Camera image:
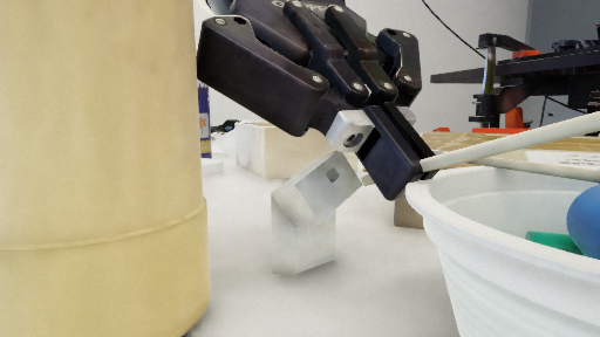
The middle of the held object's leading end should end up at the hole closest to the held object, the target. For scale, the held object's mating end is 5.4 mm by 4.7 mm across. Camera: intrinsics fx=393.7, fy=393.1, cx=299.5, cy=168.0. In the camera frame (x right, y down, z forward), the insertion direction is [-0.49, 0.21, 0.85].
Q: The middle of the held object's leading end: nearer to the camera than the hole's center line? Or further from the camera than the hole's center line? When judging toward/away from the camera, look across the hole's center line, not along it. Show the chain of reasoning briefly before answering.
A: Leading end at (365, 180), hole at (332, 175)
Gap along the axis ≈ 18.4 mm
Pushed straight in, it lands at (342, 186)
Its miss has a component of 6.1 px further from the camera
Scale that way ≈ 1.59 px/mm
Offset = 6.1 / 1.59 = 3.8 mm
=> Further
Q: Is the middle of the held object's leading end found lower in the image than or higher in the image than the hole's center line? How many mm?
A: Lower, 7.3 mm
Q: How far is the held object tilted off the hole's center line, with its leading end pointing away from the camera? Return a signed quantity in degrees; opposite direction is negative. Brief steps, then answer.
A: Leading end at (365, 180)
50 mm back along its center line: (453, 158)
If it were straight, that would be at (452, 155)
The difference has a component of 0.1 px nearer to the camera
At about 1.8 px/mm, that's 0.1 / 1.8 = 0.1 mm
Its rear end leans asin(0.1 / 50) = 0° that way
=> 0
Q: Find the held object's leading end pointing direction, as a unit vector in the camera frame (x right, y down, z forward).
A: [-0.49, 0.19, 0.85]
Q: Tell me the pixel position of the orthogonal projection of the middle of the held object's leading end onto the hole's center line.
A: (354, 167)
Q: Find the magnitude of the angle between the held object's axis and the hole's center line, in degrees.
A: 1 degree
